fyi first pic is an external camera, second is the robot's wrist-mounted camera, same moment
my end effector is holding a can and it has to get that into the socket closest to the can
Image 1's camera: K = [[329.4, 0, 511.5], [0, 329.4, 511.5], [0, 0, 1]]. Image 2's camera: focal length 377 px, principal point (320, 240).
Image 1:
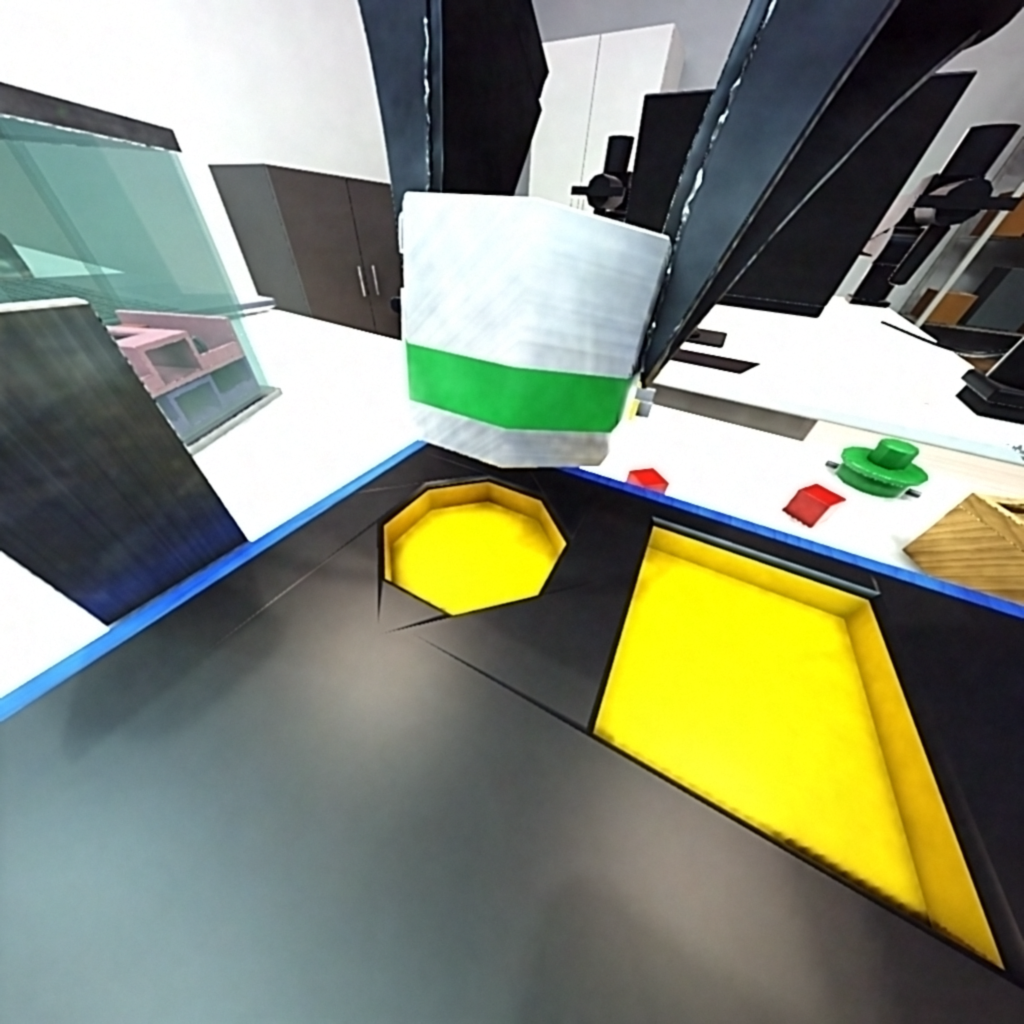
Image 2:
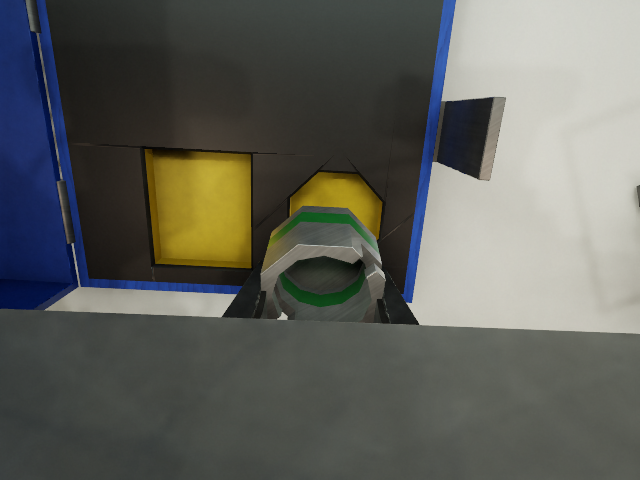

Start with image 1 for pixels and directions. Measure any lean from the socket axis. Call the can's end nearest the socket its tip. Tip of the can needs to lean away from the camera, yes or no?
Yes
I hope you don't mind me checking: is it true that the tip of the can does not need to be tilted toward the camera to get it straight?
Yes
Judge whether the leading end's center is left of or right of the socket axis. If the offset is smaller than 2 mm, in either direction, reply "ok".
Right
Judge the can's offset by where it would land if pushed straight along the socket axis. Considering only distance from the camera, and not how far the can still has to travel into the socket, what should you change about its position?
Move it closer to the camera
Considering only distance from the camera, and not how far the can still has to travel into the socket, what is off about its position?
It is too far from the camera
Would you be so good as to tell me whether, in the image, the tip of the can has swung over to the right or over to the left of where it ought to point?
It has swung 6° over to the left.
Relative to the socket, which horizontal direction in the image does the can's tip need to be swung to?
Right
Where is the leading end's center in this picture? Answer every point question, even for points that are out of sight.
(512, 425)
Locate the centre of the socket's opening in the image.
(475, 529)
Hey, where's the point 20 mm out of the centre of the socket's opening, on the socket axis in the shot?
(472, 461)
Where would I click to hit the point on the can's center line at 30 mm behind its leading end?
(538, 240)
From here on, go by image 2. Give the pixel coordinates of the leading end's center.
(322, 252)
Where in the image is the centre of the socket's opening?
(334, 219)
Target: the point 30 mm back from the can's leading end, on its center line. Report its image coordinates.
(321, 298)
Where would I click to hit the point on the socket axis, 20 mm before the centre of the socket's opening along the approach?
(336, 232)
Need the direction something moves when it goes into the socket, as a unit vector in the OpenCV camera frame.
[0.00, -0.32, 0.95]
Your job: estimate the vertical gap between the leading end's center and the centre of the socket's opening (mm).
27.0 mm
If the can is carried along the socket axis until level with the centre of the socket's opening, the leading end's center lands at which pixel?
(322, 232)
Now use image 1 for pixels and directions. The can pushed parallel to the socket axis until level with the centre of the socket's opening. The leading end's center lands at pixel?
(506, 521)
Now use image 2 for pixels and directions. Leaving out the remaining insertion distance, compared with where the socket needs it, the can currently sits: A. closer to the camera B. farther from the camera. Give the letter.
B
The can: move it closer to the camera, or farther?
Closer
